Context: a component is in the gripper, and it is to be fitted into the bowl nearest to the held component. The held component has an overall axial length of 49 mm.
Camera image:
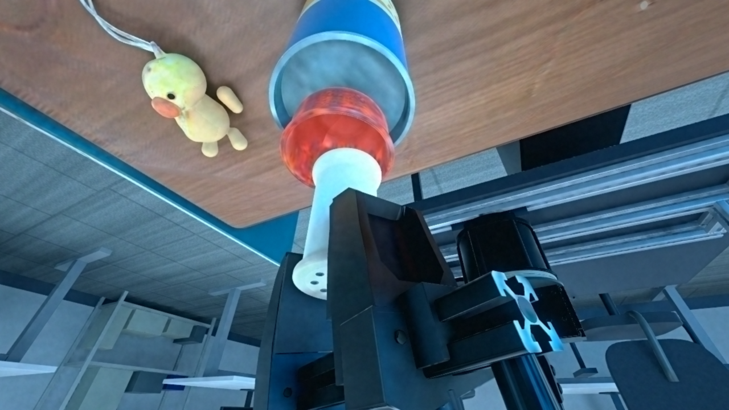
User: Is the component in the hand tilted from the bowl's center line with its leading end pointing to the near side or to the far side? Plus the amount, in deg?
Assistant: Far side, 4°

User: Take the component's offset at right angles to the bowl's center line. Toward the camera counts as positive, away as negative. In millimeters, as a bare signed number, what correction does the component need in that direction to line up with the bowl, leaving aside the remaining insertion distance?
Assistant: 6.1

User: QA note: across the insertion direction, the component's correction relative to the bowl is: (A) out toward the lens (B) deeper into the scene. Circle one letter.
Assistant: A

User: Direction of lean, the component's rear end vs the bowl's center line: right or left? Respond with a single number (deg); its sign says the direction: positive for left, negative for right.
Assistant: 0
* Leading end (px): (347, 175)
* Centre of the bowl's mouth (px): (337, 159)
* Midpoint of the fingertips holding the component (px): (335, 234)
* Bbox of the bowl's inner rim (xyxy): [285, 114, 388, 192]
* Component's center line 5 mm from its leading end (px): (346, 183)
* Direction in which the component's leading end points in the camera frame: [0.00, -0.75, 0.66]
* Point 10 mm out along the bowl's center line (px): (335, 176)
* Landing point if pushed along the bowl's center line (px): (347, 170)
